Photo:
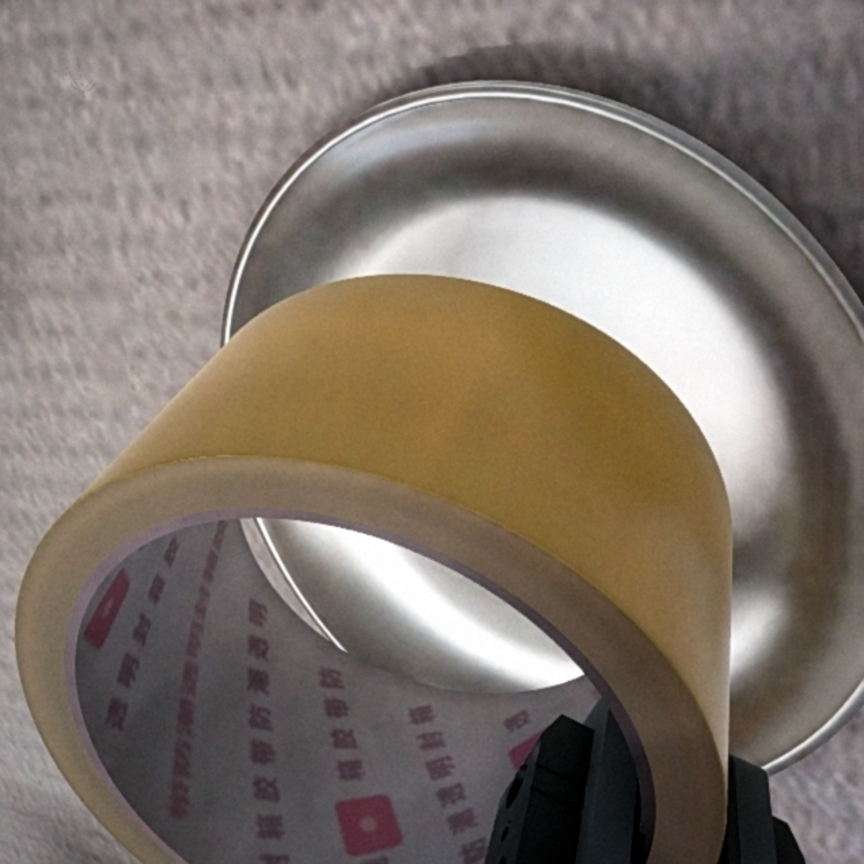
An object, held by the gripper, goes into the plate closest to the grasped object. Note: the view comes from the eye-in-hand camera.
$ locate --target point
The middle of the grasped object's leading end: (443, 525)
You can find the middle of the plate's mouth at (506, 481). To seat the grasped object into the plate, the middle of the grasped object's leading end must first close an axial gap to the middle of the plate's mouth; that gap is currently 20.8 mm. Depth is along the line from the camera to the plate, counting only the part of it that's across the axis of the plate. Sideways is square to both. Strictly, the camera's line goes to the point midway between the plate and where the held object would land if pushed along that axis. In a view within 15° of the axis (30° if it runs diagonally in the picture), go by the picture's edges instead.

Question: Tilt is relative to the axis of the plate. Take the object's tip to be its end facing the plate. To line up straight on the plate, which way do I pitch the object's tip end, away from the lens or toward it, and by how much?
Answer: Toward the lens, 8°
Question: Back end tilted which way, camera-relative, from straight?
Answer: Toward the camera.
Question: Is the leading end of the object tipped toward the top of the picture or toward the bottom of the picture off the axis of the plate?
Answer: Up
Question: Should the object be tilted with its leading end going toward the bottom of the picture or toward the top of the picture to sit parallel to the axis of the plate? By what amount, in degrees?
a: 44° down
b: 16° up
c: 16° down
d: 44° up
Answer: c
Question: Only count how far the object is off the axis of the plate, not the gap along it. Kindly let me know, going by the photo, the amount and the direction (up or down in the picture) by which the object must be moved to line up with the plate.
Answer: Down, 1 mm
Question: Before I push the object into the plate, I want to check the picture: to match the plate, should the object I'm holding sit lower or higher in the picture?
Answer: lower
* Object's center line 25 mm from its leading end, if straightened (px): (355, 600)
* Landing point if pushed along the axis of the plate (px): (502, 474)
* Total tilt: 18°
